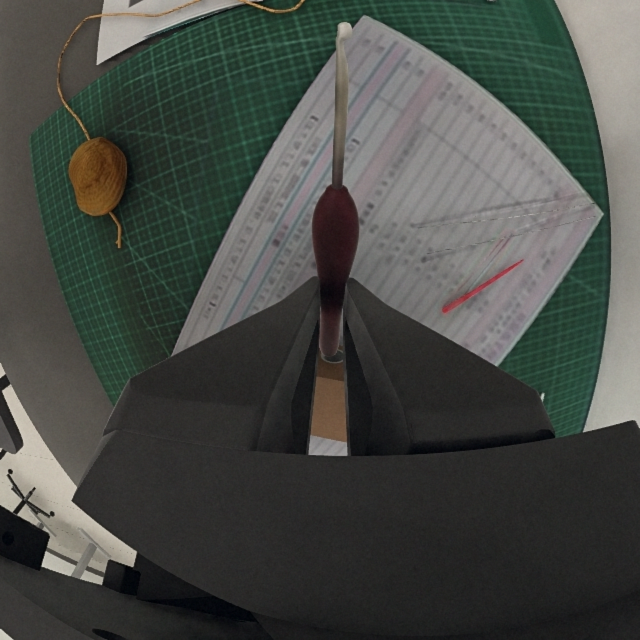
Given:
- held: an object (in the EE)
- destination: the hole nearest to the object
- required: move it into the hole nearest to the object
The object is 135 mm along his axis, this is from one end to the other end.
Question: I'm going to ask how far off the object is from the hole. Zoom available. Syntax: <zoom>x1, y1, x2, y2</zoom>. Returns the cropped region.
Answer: <zoom>270, 270, 370, 370</zoom>
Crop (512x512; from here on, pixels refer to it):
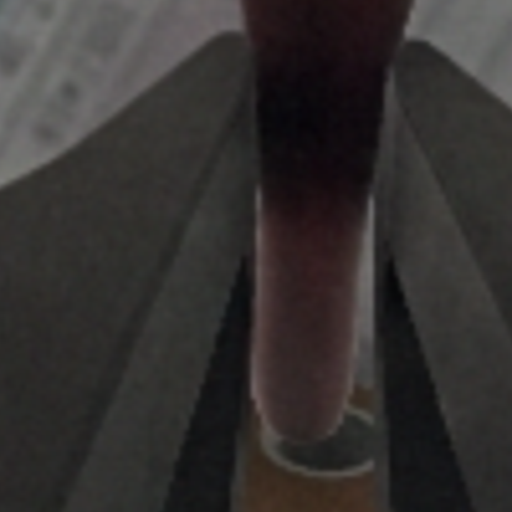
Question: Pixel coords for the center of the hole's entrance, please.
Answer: [326, 439]
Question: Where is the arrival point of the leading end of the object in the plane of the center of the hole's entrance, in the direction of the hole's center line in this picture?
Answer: [299, 439]
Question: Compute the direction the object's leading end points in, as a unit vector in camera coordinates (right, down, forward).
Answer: [0.00, 0.44, 0.90]
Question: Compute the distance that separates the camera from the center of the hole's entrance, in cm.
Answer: 15.5 cm
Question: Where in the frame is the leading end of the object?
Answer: [300, 421]
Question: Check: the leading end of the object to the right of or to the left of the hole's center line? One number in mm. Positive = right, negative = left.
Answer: -2.6
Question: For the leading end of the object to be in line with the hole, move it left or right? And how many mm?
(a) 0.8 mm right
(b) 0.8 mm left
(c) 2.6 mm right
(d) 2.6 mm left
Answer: c
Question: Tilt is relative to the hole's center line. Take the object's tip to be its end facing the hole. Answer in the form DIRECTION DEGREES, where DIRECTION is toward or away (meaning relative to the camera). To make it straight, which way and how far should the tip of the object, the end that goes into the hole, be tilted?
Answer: toward 27
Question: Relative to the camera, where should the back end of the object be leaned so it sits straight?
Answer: Away from the camera
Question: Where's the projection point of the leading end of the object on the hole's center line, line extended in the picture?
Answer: [327, 422]
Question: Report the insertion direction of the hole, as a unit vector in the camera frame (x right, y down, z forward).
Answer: [-0.01, 0.80, 0.61]
